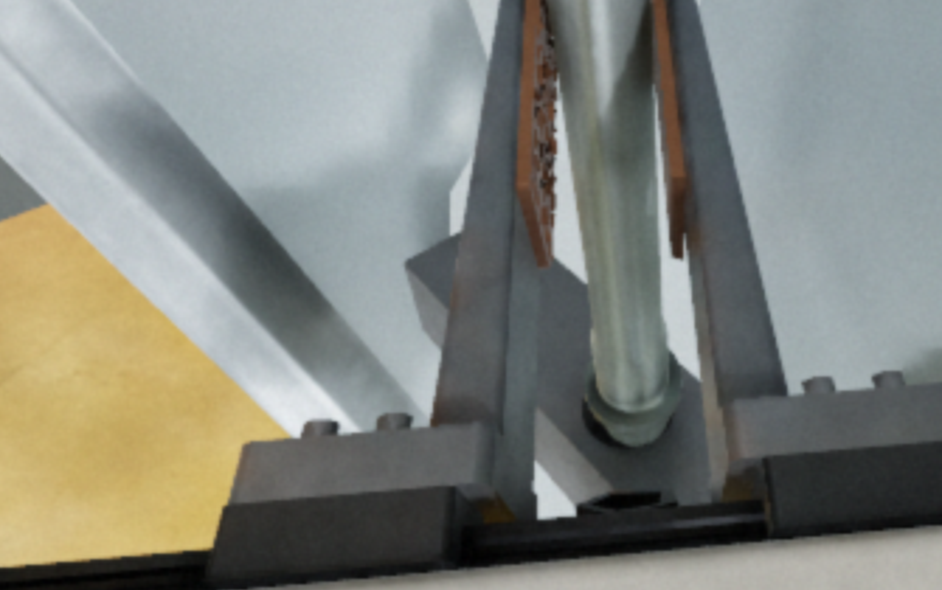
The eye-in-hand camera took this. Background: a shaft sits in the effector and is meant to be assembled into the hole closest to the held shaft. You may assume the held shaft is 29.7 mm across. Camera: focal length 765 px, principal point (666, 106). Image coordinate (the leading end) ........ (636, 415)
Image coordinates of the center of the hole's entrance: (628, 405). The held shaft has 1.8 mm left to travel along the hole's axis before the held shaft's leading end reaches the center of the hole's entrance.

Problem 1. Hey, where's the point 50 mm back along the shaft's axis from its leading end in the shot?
(628, 329)
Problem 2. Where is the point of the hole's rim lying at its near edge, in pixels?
(631, 448)
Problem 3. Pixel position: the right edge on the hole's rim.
(675, 401)
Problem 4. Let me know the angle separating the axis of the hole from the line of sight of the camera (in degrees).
36 degrees
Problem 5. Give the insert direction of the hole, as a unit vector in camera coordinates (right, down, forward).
[0.02, 0.84, 0.54]
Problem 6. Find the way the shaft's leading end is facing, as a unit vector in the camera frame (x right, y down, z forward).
[0.02, 0.75, 0.66]
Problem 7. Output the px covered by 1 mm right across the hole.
3.0
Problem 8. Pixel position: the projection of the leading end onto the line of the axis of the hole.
(628, 402)
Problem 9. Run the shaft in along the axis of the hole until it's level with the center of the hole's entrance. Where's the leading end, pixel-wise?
(636, 418)
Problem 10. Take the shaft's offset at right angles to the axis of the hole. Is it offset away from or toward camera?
Toward
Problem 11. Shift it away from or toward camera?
Away
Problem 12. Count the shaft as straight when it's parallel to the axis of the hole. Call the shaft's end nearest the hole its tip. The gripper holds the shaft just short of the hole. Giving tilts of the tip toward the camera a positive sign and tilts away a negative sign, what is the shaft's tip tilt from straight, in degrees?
-8°
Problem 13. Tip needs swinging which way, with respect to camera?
Toward the camera.
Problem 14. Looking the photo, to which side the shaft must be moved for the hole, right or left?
Left
